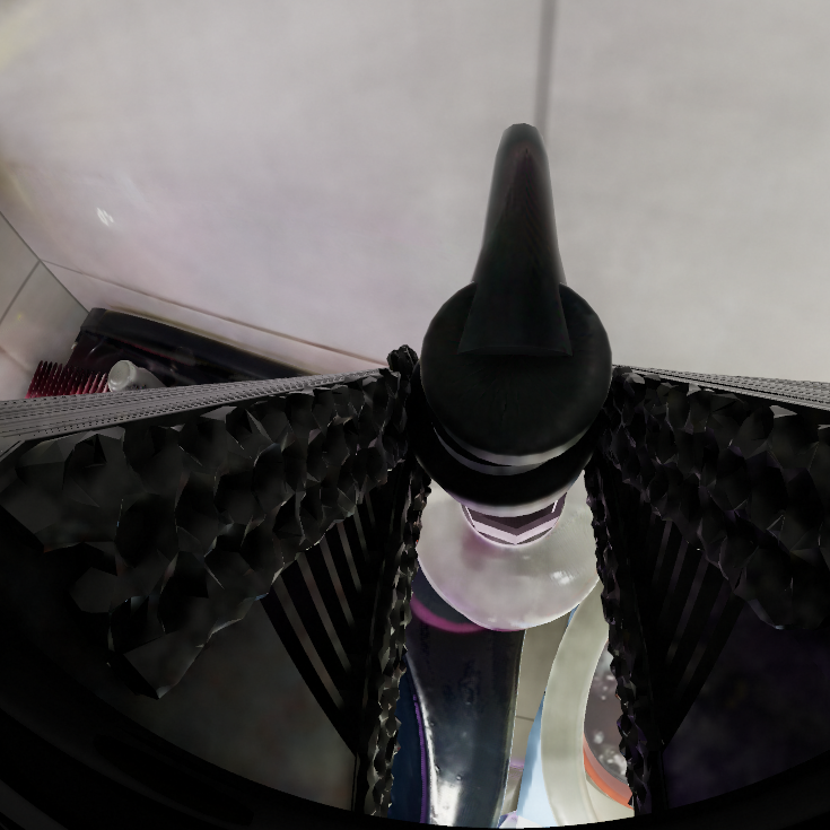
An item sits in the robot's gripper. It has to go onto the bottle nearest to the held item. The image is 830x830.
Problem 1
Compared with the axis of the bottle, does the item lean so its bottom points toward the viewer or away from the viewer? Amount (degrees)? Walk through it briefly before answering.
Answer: Bottom at (505, 430)
30 mm back along its center line: (502, 376)
If it were straight, that would be at (506, 345)
The difference has a component of 29.1 px toward the viewer
At about 7.13 px/mm, that's 29.1 / 7.13 = 4.1 mm
Its back end leans asin(4.1 / 30) = 8° that way, so its bottom points away from the viewer
=> away, 8 degrees

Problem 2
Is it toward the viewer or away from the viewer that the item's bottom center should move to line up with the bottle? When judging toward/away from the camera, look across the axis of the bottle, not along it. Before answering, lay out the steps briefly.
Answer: Bottom at (505, 430), bottle at (513, 477)
Gap along the axis ≈ 19.9 mm
Pushed straight on, it lands at (505, 462)
Its miss has a component of 14.0 px away from the viewer
Scale that way ≈ 4.41 px/mm
Offset = 14.0 / 4.41 = 3.2 mm
=> toward

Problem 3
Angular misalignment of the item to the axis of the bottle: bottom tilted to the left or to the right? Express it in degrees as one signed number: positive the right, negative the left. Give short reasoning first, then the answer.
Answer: Bottom at (505, 430)
30 mm back along its center line: (502, 376)
If it were straight, that would be at (506, 345)
The difference has a component of 3.2 px to the left
At about 8.13 px/mm, that's 3.2 / 8.13 = 0.4 mm
Its back end leans asin(0.4 / 30) = 1° that way, so its bottom points to the right
=> +1
